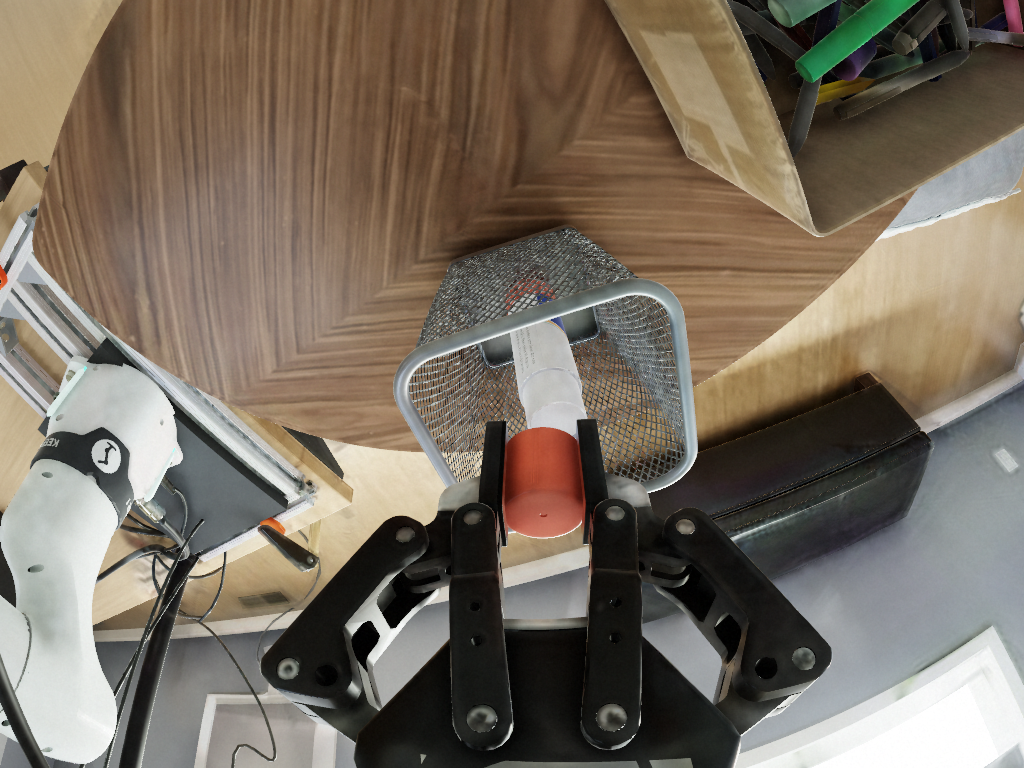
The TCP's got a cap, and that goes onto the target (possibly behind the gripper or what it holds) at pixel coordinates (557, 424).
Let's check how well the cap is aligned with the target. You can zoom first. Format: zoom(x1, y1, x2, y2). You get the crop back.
zoom(440, 320, 660, 540)
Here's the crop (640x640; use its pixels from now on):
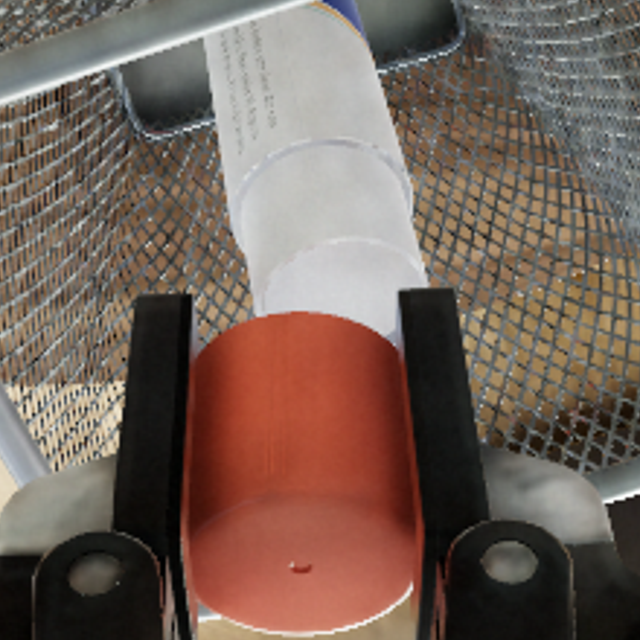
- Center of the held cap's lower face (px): (298, 392)
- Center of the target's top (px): (342, 304)
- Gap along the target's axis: 20.4 mm
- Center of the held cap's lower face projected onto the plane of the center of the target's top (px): (278, 278)
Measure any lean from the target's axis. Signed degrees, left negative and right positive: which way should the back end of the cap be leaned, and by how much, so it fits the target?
+6°
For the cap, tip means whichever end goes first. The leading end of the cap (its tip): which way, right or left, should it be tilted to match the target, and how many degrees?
Left, 6°
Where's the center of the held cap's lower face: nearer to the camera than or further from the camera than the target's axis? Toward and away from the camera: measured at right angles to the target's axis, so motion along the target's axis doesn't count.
Nearer
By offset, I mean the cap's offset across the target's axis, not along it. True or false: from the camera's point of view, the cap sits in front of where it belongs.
True
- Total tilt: 7°
